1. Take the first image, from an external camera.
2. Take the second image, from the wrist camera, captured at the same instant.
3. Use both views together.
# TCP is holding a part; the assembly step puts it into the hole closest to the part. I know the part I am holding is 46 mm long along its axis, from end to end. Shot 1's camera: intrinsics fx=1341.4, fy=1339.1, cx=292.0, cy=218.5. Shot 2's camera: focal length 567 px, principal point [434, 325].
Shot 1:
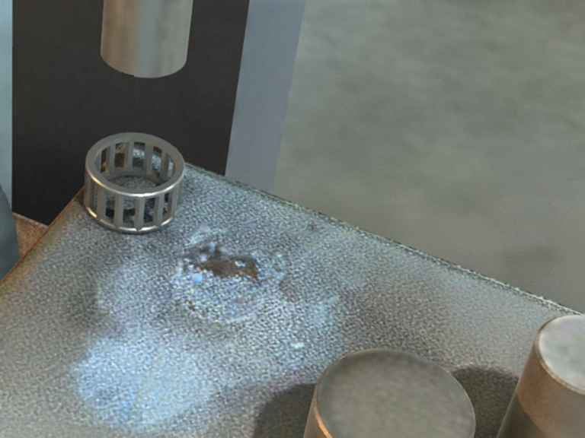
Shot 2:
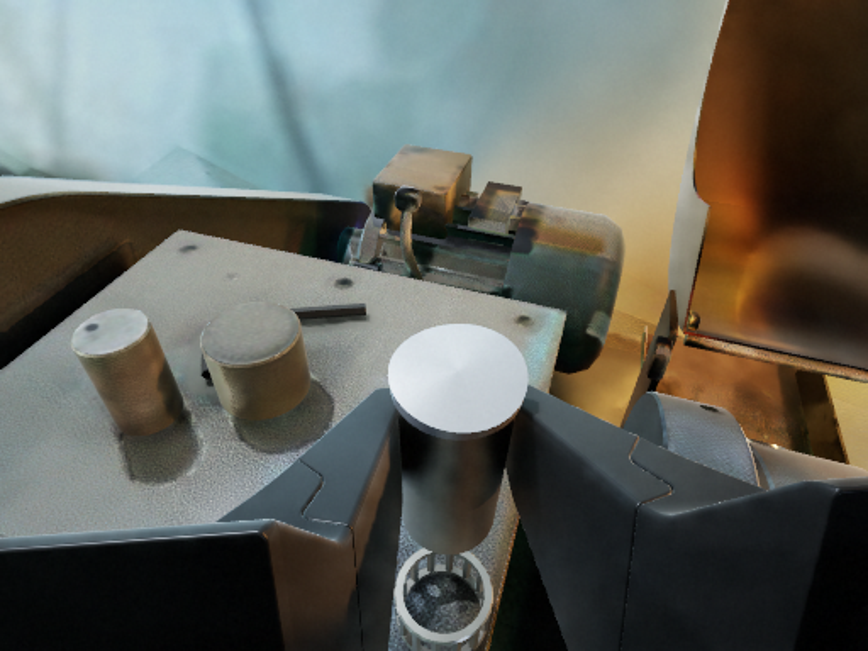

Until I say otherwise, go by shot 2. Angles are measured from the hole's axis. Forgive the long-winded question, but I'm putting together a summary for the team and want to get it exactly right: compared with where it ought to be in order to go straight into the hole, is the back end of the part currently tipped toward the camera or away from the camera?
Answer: Toward

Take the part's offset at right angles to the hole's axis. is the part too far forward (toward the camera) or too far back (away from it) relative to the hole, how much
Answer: too far back, 2.2 mm

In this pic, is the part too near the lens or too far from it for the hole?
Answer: Too far
